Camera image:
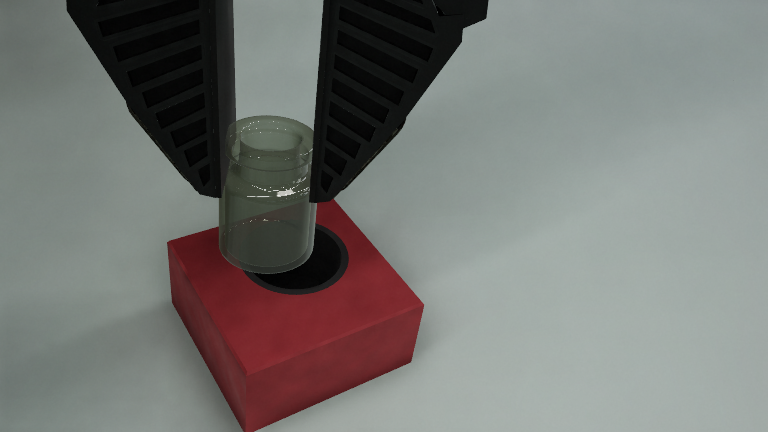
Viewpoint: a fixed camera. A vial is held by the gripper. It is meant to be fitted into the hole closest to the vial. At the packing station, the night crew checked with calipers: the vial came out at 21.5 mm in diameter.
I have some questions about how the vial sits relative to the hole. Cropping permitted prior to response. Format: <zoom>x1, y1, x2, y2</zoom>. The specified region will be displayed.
<zoom>100, 100, 370, 370</zoom>
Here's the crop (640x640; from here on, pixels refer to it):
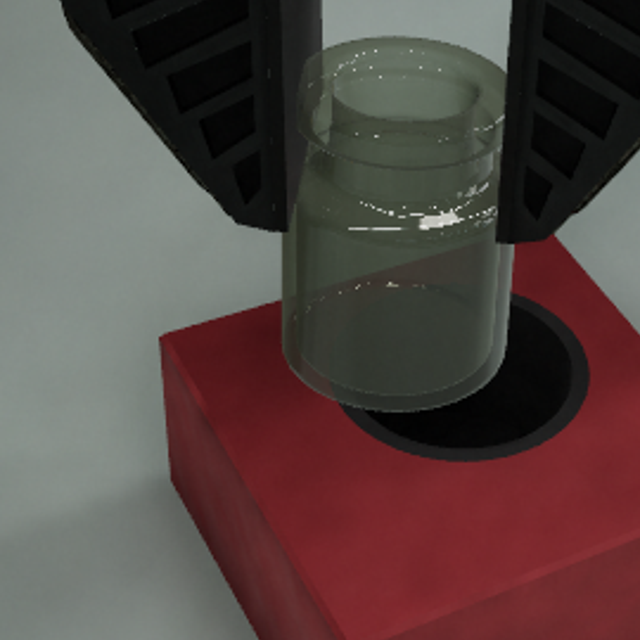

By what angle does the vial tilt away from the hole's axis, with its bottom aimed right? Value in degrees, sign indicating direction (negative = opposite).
0

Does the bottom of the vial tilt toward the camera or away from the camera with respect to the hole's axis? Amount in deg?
Toward, 7 degrees

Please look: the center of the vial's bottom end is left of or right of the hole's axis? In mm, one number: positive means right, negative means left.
-6.5

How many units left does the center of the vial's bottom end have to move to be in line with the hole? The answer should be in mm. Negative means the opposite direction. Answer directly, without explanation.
-6.5

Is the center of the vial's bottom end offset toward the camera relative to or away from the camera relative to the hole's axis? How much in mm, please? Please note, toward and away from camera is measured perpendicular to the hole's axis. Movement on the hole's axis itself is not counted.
Toward, 1.6 mm

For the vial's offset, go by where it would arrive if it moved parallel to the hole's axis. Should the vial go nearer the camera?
No
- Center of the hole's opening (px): (460, 367)
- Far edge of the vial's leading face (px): (399, 284)
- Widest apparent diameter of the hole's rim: 226 px
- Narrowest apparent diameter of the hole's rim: 154 px
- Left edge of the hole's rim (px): (346, 362)
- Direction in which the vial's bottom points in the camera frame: [-0.12, 0.83, 0.54]
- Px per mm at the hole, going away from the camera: 6.9
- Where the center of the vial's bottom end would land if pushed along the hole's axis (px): (393, 376)
